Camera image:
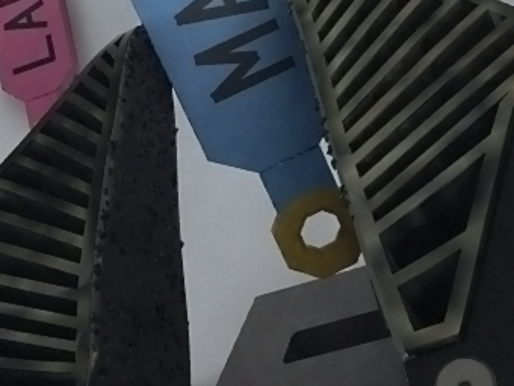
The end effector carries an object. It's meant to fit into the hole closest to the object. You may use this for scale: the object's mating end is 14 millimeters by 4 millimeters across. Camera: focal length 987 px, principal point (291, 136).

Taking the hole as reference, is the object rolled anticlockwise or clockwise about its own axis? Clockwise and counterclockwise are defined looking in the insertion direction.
anticlockwise
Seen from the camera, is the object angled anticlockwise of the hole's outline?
Yes
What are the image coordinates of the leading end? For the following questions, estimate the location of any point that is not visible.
(337, 267)
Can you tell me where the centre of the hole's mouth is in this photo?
(342, 333)
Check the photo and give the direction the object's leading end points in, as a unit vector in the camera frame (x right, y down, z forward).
[0.39, 0.88, 0.28]
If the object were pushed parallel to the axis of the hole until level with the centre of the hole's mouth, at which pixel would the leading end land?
(362, 323)
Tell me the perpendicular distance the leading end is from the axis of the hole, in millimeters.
3.5 mm
